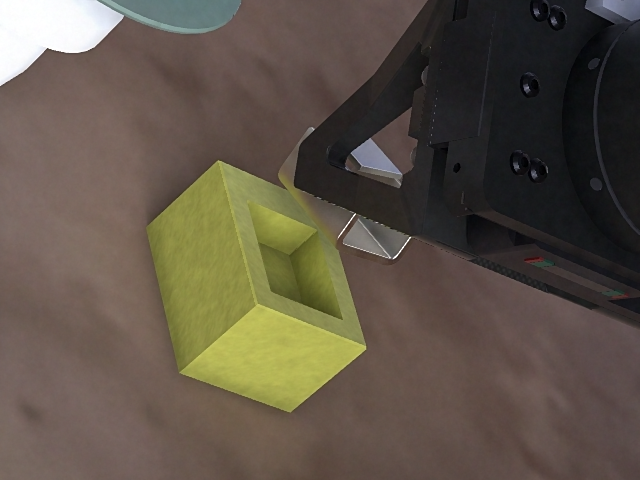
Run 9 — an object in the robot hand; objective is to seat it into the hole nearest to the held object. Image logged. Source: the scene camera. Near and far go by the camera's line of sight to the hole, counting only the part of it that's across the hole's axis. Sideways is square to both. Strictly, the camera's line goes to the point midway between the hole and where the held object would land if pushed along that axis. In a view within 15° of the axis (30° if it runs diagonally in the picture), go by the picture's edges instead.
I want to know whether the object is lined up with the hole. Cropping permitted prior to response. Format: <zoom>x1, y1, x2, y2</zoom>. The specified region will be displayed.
<zoom>160, 110, 390, 340</zoom>
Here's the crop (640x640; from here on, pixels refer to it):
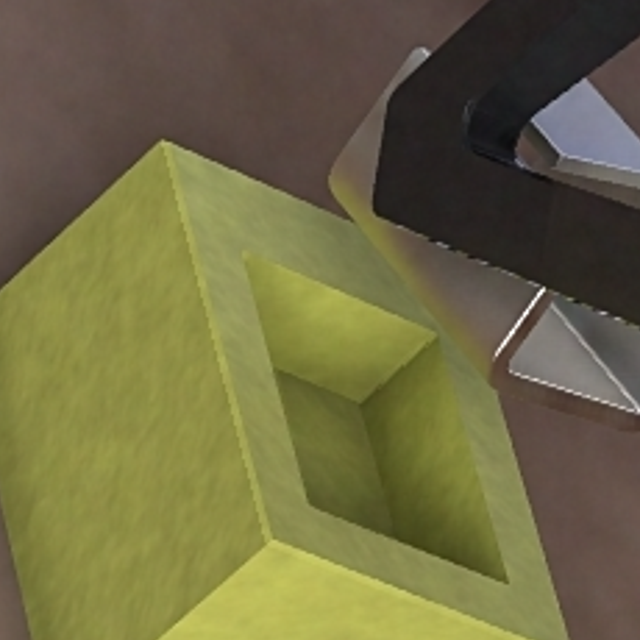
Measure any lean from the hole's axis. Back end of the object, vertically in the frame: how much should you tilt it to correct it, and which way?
12°, down
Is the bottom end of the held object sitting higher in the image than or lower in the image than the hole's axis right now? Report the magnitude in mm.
Higher, 0.5 mm
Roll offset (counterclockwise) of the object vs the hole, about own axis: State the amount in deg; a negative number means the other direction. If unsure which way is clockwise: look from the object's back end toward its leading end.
8
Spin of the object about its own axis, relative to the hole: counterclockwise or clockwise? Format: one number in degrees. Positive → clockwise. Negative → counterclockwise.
-8
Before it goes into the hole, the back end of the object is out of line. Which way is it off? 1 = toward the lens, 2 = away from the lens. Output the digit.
2
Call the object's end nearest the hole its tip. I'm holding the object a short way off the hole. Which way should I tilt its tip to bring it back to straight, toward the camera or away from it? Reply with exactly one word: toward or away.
away
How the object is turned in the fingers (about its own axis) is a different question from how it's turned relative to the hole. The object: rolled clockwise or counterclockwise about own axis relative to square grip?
Counterclockwise
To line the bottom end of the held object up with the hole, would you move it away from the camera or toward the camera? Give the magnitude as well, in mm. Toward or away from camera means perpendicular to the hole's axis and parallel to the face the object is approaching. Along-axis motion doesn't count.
Away, 0.3 mm
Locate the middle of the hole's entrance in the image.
(374, 416)
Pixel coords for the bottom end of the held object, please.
(481, 315)
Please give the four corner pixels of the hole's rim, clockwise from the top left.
(240, 248), (437, 332), (509, 585), (308, 505)
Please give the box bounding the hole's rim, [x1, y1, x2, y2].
[240, 248, 509, 585]
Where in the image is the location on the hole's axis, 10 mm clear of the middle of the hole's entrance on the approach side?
(441, 357)
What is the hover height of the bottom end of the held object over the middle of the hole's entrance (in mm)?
16.5 mm
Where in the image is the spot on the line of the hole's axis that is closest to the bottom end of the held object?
(486, 318)
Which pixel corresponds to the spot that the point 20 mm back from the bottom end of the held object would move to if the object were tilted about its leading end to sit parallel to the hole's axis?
(620, 193)
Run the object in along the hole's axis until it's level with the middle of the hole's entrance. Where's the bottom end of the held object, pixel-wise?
(370, 413)
